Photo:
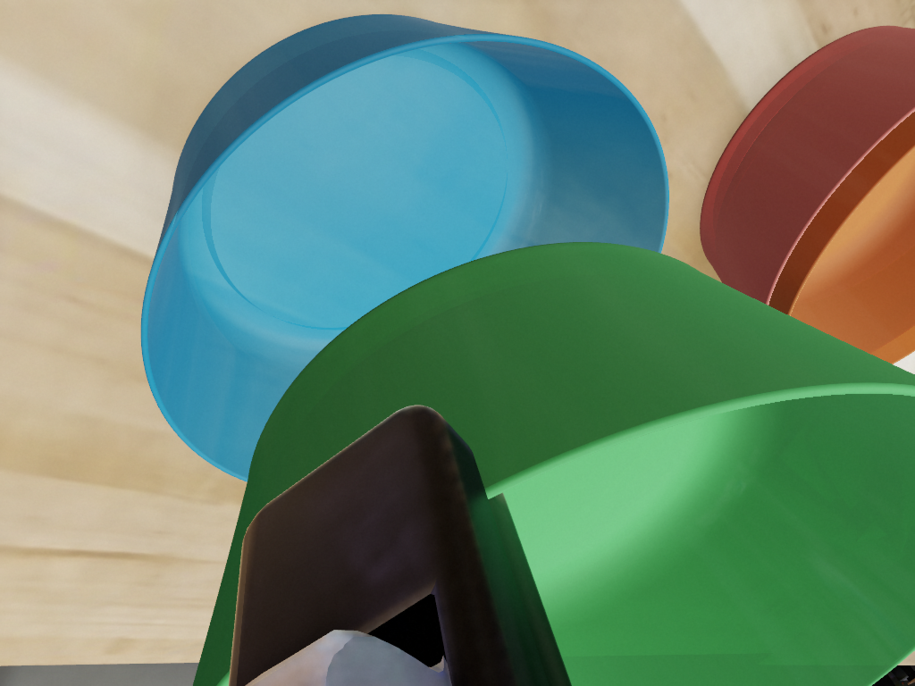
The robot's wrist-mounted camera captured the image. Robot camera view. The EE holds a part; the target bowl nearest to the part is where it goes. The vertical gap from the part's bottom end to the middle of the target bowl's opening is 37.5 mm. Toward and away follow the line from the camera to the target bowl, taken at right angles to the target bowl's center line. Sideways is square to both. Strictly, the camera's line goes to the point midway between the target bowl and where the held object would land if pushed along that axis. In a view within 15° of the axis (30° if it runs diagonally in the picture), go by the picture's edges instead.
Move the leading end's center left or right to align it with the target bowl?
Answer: right
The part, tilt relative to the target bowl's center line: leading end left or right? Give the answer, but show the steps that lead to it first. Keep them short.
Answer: Leading end at (511, 457)
30 mm back along its center line: (575, 596)
If it were straight, that would be at (596, 594)
The difference has a component of 18.5 px left
At about 6.21 px/mm, that's 18.5 / 6.21 = 3.0 mm
Its tail end leans asin(3.0 / 30) = 6° that way, so its leading end points right
So: right
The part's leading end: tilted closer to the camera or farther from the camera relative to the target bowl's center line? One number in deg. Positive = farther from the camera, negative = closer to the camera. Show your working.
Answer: If it were straight, the part would be seen about 60° from end-on
It's seen about 53° from end-on
Its tail end leans 60 - 53 = 7° closer to the camera, so its leading end points farther from the camera
So: 7
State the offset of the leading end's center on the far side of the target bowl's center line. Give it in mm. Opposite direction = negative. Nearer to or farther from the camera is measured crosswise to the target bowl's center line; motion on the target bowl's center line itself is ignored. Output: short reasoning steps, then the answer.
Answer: Leading end at (511, 457), target bowl at (437, 314)
Gap along the axis ≈ 37.5 mm
Pushed straight in, it lands at (434, 332)
Its miss has a component of 14.3 px farther from the camera
Scale that way ≈ 3.04 px/mm
Offset = 14.3 / 3.04 = 4.7 mm
So: 4.7
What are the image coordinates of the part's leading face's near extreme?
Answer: (404, 283)
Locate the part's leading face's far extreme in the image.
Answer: (576, 563)
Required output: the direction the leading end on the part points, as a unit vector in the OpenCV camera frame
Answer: [-0.28, -0.62, 0.74]
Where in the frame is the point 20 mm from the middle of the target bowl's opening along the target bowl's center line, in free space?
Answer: (476, 375)
